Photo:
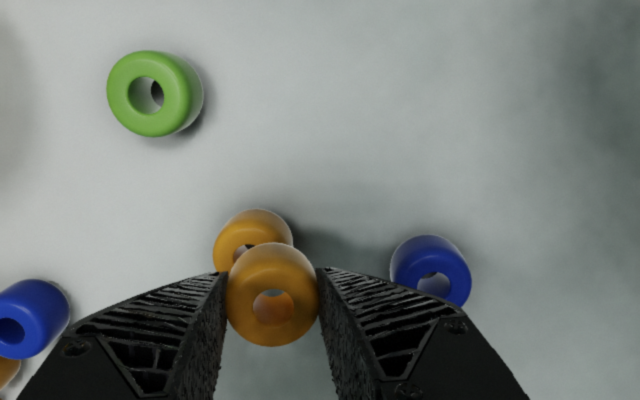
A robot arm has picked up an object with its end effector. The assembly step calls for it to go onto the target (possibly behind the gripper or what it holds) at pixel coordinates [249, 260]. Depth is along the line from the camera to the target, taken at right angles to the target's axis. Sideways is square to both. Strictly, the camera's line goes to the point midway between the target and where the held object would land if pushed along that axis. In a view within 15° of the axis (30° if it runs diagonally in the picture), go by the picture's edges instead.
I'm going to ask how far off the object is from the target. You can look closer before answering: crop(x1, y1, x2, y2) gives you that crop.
crop(180, 160, 380, 360)
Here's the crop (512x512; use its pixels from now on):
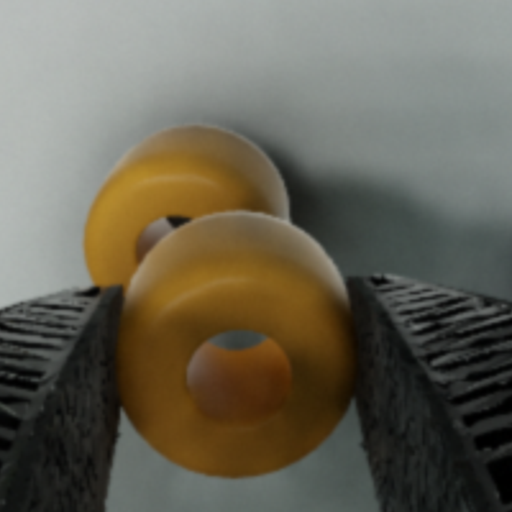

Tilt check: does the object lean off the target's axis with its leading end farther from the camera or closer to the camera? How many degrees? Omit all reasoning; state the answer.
farther, 5 degrees

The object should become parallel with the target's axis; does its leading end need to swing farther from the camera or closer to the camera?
closer

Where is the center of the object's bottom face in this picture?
(236, 306)

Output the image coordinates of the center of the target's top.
(177, 256)

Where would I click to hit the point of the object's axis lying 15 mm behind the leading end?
(238, 362)

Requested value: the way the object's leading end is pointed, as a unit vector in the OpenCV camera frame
[-0.12, -0.26, 0.96]

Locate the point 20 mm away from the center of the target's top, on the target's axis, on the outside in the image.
(145, 326)

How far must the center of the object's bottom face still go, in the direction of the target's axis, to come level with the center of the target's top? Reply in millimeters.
11.7 mm

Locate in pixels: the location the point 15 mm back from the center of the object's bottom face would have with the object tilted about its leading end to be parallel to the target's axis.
(217, 366)

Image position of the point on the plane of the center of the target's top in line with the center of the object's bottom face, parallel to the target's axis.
(248, 267)

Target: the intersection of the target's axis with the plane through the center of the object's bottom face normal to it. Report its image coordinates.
(159, 295)
